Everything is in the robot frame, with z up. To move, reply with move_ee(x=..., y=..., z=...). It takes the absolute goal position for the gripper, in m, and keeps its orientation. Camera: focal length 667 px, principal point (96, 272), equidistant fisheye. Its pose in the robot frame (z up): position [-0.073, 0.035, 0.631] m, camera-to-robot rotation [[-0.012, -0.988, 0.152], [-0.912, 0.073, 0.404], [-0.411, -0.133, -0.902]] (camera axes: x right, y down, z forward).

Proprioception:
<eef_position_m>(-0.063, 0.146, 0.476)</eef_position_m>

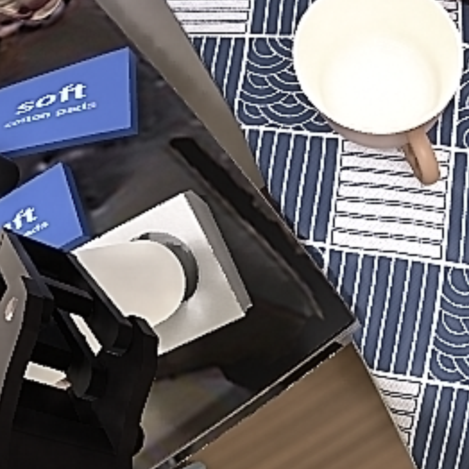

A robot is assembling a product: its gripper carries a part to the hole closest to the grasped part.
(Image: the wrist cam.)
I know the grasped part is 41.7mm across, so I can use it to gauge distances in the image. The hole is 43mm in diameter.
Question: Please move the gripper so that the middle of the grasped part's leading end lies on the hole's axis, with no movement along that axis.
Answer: move_ee(x=-0.061, y=0.141, z=0.476)
